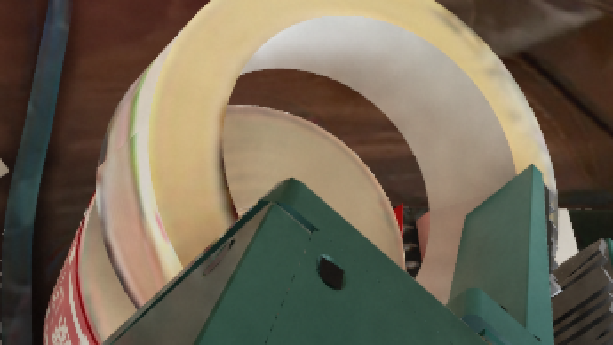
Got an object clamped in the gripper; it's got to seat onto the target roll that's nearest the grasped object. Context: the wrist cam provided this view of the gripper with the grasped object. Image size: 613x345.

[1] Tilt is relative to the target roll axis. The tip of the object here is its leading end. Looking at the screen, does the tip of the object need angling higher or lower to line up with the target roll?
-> Lower
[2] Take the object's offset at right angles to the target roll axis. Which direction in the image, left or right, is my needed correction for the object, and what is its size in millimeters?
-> Left, 7.7 mm
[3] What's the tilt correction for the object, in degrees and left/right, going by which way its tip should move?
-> 8.8° right
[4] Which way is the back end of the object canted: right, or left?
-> It's canted right.
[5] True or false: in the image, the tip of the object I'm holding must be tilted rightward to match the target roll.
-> True
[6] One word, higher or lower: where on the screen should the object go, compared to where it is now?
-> lower
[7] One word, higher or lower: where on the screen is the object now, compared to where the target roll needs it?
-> higher
